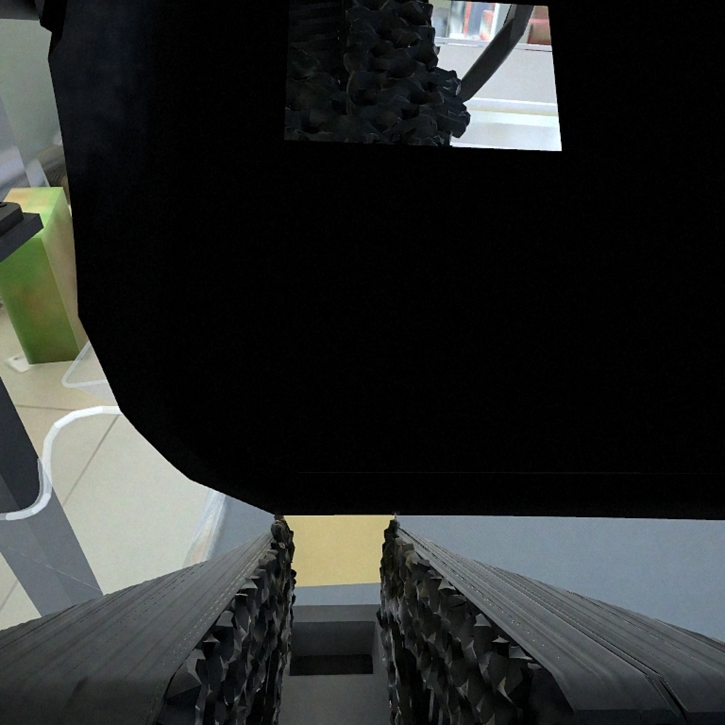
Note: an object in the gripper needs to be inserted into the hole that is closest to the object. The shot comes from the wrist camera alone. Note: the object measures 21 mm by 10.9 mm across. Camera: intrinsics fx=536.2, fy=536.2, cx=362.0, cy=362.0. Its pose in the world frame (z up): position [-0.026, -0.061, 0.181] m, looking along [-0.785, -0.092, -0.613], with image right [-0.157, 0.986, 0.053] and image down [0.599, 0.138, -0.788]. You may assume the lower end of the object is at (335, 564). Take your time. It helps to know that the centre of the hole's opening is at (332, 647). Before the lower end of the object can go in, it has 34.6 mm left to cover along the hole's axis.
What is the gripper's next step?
Tilt the object's rear end 7° toward the viewer, pivoting on its lower end. Turn it 2° clockwise, as seen from its rear end. Move the object 1.5 mm toward the viewer. Then guide it straight in.

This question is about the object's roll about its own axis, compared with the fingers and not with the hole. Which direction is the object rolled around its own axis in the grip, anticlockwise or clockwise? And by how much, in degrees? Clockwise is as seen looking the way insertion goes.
3° anticlockwise

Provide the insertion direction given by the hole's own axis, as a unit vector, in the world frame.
[0.00, 0.00, -1.00]

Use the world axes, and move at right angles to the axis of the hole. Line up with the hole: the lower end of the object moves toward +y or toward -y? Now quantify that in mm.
0.4 mm +y

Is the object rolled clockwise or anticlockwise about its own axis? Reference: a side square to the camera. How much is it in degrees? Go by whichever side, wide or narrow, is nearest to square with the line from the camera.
5° anticlockwise

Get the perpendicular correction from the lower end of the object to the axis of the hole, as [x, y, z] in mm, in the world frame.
[1.5, 0.4, 0.0]
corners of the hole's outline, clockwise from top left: (288, 622), (376, 620), (380, 673), (284, 676)
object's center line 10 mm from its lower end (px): (336, 531)
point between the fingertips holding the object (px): (336, 555)
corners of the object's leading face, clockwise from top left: (286, 545), (381, 541), (387, 584), (285, 589)
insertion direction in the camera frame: [-0.05, 0.79, 0.61]
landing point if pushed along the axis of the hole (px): (332, 641)
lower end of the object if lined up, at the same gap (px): (336, 571)
